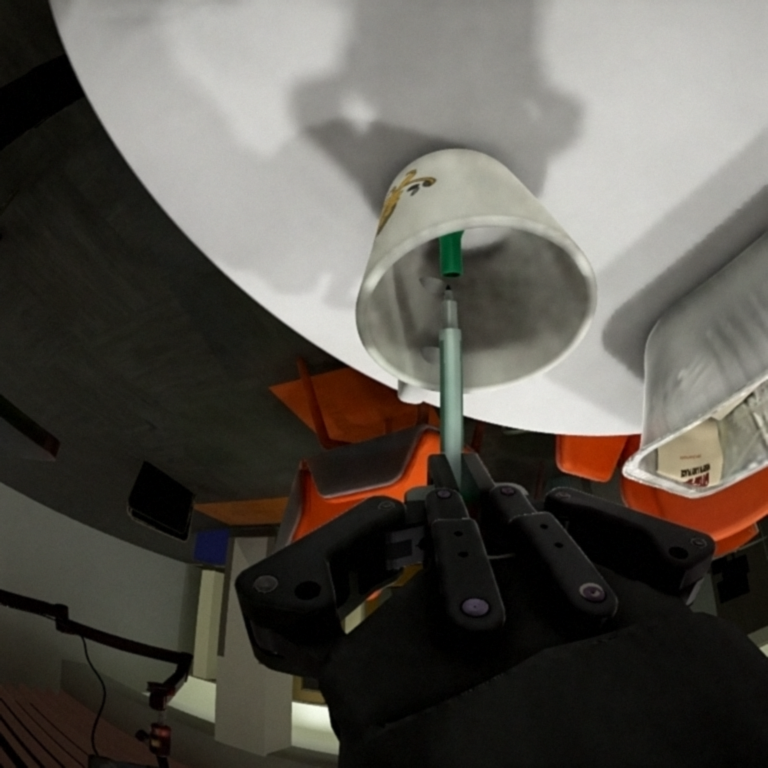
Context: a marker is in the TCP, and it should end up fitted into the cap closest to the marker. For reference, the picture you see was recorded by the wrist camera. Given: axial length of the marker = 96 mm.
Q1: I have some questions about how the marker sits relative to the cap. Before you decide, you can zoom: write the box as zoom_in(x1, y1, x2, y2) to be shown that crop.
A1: zoom_in(390, 250, 500, 360)
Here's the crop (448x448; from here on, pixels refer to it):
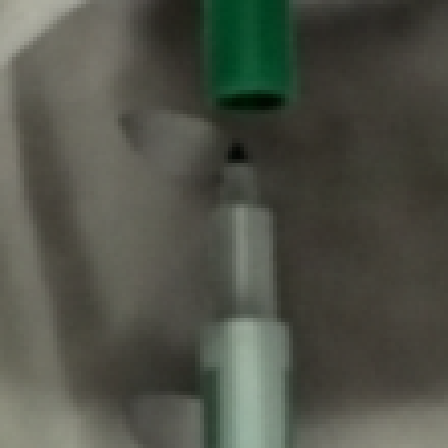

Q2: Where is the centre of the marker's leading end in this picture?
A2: (236, 142)

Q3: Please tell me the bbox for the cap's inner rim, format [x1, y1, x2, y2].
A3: [220, 91, 283, 111]

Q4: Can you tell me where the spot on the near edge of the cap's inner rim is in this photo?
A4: (251, 91)

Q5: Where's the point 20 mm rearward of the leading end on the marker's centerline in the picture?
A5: (243, 315)

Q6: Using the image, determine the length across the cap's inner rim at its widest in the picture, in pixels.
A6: 62

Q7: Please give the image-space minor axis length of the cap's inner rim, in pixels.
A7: 20

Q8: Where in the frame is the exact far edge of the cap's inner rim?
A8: (252, 111)

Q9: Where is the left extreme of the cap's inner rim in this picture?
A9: (220, 102)

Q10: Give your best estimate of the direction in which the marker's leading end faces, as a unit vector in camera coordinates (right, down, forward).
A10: [0.00, -1.00, 0.08]

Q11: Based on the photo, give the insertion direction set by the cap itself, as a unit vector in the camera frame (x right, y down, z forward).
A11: [0.00, -1.00, 0.05]

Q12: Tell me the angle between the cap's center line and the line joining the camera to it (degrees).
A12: 71

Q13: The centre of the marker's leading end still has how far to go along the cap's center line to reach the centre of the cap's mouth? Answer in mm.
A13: 6.0 mm

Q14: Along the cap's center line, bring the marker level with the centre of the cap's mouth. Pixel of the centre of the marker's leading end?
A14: (234, 92)

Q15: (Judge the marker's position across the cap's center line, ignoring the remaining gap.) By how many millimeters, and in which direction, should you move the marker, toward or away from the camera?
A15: 3.5 mm away from the camera
